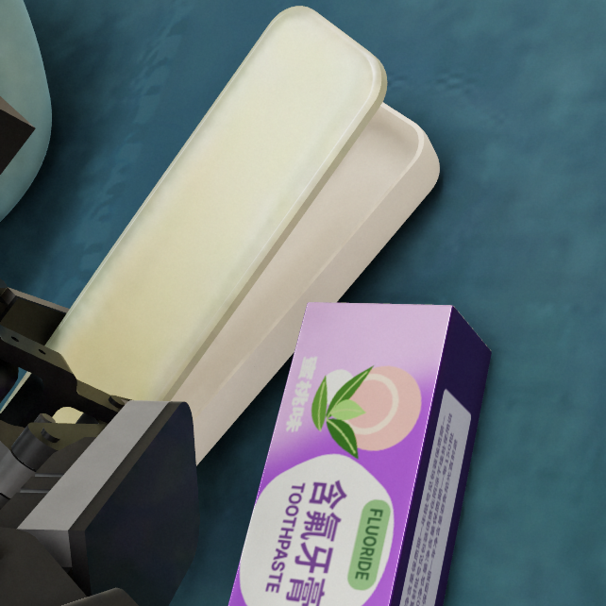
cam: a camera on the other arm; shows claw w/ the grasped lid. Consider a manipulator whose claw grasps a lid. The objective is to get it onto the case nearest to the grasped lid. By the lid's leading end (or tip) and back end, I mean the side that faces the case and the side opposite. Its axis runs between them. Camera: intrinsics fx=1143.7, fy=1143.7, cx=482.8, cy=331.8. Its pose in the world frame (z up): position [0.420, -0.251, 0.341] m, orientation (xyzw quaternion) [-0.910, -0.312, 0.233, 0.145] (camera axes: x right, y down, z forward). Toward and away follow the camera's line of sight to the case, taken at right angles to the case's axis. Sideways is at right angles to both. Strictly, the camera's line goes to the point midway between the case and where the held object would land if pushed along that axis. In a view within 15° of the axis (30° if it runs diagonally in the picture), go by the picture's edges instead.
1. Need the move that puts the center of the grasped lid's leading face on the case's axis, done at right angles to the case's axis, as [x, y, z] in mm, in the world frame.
[0.2, 0.3, 0.0]

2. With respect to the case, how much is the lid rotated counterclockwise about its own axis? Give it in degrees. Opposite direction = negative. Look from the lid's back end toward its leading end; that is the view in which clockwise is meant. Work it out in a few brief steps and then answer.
Across its leading end, its midline runs from (20, 500) to (349, 37)
Matched to the case, that would run from (29, 508) to (339, 30)
So it's rolled about 3° clockwise
=> -3

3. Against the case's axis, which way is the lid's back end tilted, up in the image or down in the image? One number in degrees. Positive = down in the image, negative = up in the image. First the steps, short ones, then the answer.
Leading end at (181, 274)
10 mm back along its center line: (163, 267)
If it were straight, that would be at (164, 260)
The difference has a component of 6.5 px down in the image
At about 2.99 px/mm, that's 6.5 / 2.99 = 2.2 mm
Its back end leans asin(2.2 / 10) = 13° that way, so its leading end points up in the image
=> 13

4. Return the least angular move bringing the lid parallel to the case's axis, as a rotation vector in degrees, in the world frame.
[-13, -8, 0]

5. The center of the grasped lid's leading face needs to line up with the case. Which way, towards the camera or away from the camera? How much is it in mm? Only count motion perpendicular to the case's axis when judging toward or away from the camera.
0.2 mm towards
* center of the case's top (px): (222, 306)
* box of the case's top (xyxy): [19, 93, 422, 542]
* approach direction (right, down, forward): [0.33, 0.41, 0.85]
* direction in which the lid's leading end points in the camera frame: [0.36, 0.16, 0.92]
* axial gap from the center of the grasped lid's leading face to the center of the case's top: 26.5 mm
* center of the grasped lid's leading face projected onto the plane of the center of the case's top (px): (221, 306)
